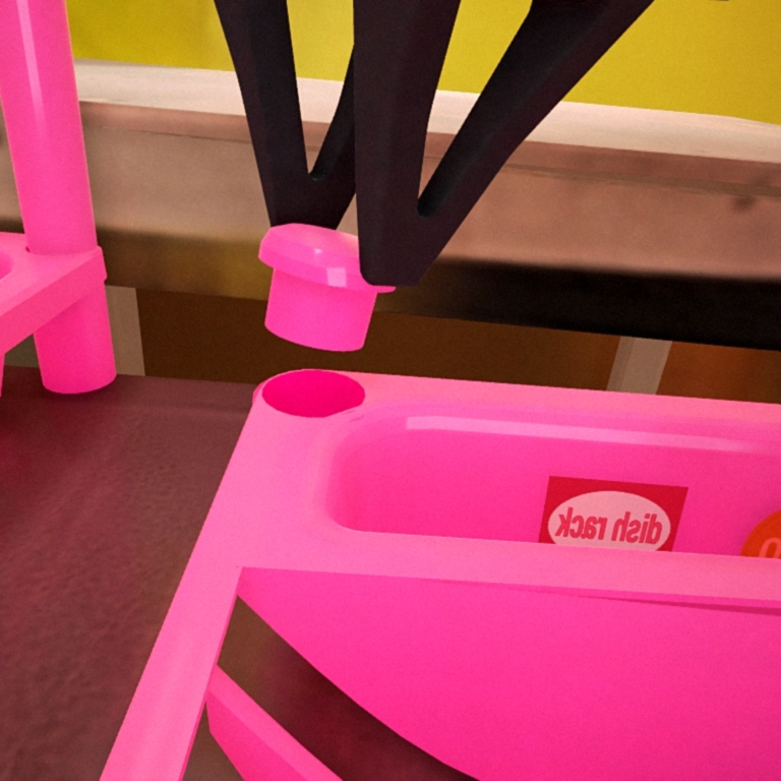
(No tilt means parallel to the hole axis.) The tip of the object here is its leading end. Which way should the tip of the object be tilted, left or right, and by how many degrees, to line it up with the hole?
Right, 10 degrees
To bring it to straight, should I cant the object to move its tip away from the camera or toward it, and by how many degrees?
Tip away from the camera, 7°
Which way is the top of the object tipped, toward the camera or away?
away
